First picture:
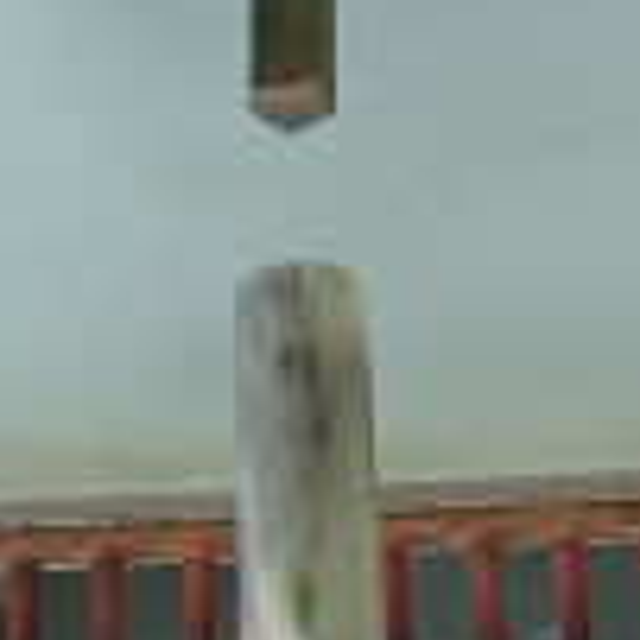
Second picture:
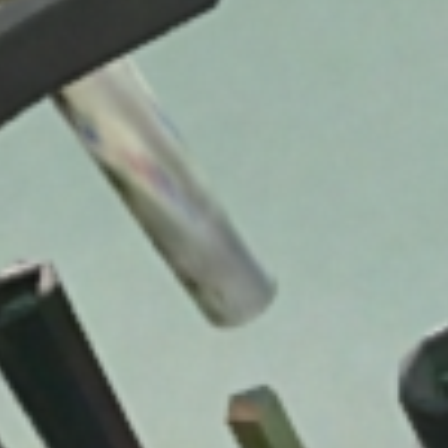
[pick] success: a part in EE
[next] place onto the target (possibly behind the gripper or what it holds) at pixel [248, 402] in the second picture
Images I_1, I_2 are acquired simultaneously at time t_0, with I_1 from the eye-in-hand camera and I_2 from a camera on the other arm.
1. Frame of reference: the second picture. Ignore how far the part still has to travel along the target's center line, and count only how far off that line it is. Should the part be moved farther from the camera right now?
No
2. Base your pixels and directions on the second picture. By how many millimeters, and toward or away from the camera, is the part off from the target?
4.0 mm away from the camera.
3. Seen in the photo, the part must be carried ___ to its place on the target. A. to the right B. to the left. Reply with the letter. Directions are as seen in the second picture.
B
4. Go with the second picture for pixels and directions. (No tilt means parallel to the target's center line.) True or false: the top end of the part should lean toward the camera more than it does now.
False
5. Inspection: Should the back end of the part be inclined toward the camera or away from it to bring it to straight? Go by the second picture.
The back end should be inclined 4° away from the camera.
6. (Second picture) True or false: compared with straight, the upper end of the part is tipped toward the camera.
True
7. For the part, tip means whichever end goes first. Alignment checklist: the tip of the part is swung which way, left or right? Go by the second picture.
right
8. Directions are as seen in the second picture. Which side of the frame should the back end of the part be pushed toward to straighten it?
Right
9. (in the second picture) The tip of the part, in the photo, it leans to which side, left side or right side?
right
